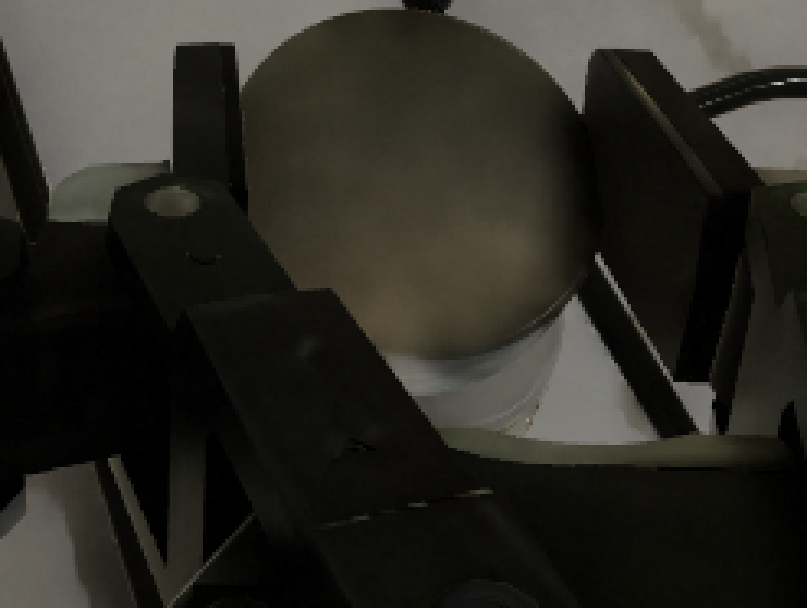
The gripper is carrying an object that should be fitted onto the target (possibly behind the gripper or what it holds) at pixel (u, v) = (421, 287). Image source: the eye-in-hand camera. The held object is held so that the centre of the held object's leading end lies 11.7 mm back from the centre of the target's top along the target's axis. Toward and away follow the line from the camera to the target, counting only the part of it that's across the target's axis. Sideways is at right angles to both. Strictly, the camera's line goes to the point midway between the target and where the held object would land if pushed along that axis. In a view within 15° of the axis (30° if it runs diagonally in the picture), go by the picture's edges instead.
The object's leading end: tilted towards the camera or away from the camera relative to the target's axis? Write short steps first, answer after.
Leading end at (394, 216)
10 mm back along its center line: (408, 182)
If it were straight, that would be at (414, 177)
The difference has a component of 6.4 px towards the camera
At about 7.12 px/mm, that's 6.4 / 7.12 = 0.9 mm
Its upper end leans asin(0.9 / 10) = 5° that way, so its leading end points away from the camera
Answer: away
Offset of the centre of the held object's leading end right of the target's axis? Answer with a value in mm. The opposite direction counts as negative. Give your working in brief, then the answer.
Leading end at (394, 216), target at (421, 287)
Gap along the axis ≈ 11.7 mm
Pushed straight on, it lands at (372, 257)
Its miss has a component of 57.7 px left
Scale that way ≈ 7.88 px/mm
Offset = 57.7 / 7.88 = 7.3 mm
Answer: -7.3
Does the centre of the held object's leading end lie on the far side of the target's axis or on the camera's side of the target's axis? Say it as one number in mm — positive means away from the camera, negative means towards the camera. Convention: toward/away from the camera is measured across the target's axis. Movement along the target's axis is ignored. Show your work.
Leading end at (394, 216), target at (421, 287)
Gap along the axis ≈ 11.7 mm
Pushed straight on, it lands at (372, 257)
Its miss has a component of 0.9 px away from the camera
Scale that way ≈ 6.74 px/mm
Offset = 0.9 / 6.74 = 0.1 mm
Answer: 0.1
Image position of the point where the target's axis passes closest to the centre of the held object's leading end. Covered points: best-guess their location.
(446, 247)
